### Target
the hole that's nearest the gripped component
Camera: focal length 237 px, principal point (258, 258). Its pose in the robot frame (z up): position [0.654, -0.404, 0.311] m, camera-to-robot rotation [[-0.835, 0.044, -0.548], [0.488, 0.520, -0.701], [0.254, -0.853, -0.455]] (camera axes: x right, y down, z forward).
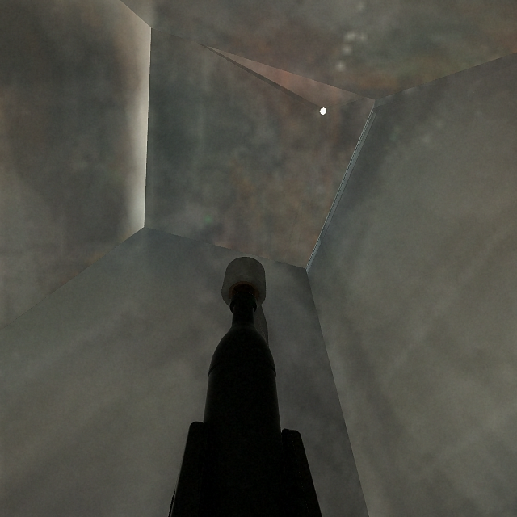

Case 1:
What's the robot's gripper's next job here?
Swing the gripped component's rear end 3° left and 6° toward the camera, pivoting on its leading end. Shift the gripped component 6.5 mm away from the camera. Then guide it straight in.

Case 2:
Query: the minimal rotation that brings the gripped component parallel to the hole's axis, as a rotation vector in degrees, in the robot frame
[5, -3, -4]

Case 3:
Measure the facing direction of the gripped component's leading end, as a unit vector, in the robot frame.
[-0.44, -0.89, 0.10]

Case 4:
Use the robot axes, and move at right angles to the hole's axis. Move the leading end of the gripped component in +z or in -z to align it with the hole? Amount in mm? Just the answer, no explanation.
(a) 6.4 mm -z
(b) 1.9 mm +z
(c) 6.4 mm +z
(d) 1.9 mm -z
a

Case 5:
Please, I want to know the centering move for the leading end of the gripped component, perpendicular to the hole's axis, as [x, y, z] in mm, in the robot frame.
[-0.9, 0.5, -6.4]
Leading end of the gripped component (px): (243, 300)
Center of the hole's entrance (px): (243, 294)
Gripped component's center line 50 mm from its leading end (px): (242, 376)
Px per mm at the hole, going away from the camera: 1.1
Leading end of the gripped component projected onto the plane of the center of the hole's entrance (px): (244, 286)
